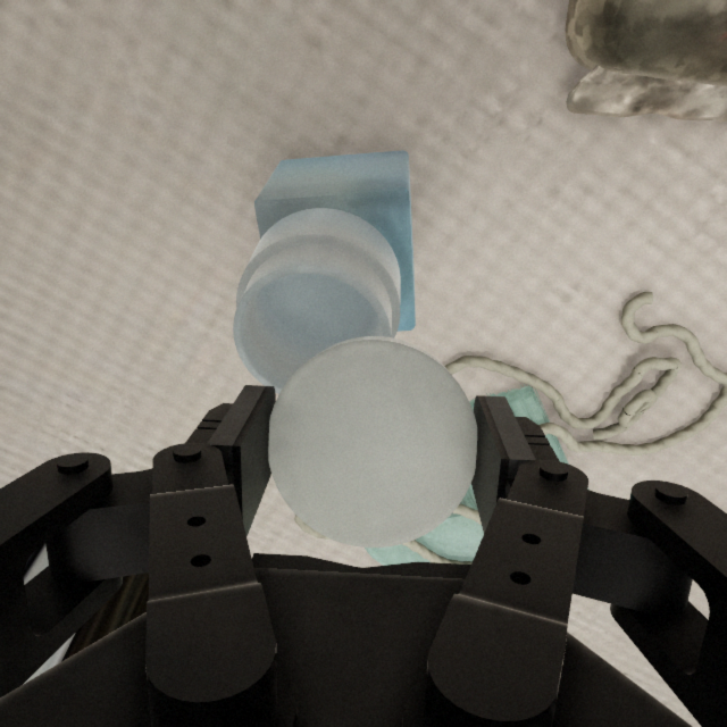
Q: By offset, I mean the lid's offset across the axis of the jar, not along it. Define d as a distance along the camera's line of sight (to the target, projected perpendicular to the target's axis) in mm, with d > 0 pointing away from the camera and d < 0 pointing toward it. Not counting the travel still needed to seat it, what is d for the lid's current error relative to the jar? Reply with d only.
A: 11
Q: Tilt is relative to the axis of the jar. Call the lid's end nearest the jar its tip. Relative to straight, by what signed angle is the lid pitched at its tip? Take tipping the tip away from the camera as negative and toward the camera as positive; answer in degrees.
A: -26.8°
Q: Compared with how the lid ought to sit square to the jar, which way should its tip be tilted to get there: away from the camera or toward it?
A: Toward it
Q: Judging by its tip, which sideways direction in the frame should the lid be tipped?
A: Left
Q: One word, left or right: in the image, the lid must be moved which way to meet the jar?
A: left
